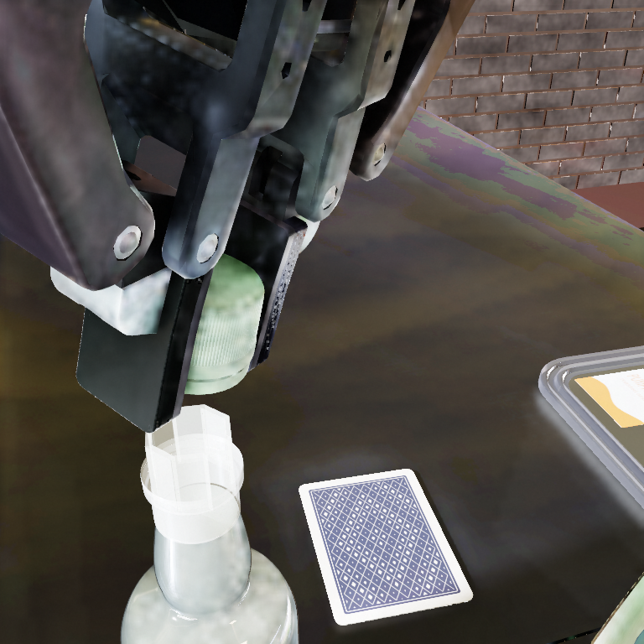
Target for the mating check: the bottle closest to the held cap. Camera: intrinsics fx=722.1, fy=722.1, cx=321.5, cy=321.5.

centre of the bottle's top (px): (188, 430)
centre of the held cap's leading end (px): (190, 357)
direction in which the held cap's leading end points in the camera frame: [-0.22, 0.82, 0.53]

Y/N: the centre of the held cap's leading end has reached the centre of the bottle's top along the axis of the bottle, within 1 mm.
no
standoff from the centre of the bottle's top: 21.9 mm
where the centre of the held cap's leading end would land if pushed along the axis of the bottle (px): (199, 438)

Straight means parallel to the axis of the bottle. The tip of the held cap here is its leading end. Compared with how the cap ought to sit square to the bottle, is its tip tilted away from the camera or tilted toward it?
Away from the camera

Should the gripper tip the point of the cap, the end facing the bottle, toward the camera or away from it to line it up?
Toward the camera

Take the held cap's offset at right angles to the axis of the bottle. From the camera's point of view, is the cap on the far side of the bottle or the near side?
The near side

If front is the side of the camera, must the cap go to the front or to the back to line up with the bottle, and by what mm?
To the back, 3.2 mm.

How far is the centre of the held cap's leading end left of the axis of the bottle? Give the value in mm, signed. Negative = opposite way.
-2.3

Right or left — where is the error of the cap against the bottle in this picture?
Right

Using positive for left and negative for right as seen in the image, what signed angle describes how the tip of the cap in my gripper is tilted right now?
12°
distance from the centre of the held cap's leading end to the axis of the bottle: 3.9 mm
